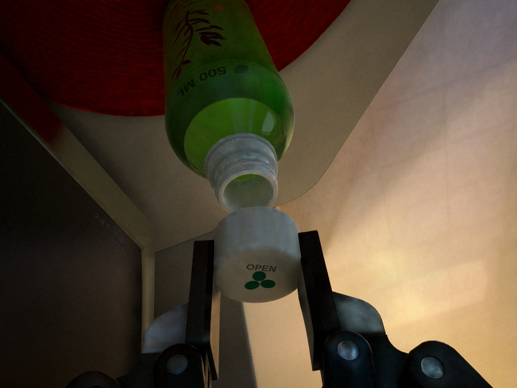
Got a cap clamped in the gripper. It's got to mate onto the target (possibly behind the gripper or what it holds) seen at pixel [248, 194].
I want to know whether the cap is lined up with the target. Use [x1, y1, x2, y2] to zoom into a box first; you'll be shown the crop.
[100, 130, 340, 370]
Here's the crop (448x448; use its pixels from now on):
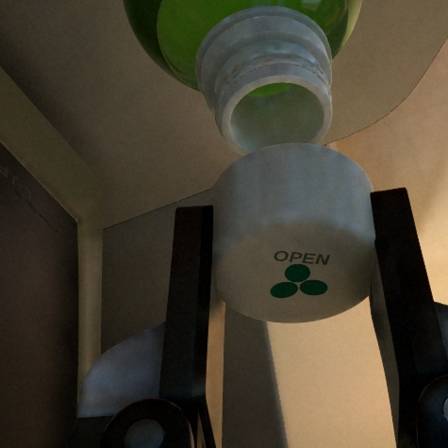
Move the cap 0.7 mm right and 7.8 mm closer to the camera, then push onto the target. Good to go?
Not yet. That move goes the wrong way. Swing the cap's rear end 7° right, pivoting on its leading end. Move the cap 0.7 mm right and 7.8 mm farther from the camera. Then push it straight on.
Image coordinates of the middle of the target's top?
(277,121)
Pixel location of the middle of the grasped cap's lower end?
(291,199)
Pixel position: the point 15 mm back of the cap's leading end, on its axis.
(296,264)
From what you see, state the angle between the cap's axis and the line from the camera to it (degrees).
48°
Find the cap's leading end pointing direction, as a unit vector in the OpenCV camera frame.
[-0.06, -0.67, 0.74]
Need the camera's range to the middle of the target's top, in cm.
17.5 cm
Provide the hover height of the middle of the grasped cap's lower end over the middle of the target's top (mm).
31.2 mm
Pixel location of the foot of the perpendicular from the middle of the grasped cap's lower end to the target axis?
(302,225)
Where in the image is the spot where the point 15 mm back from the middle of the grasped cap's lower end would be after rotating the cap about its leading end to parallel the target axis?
(306,262)
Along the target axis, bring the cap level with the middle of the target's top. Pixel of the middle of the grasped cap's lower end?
(267,94)
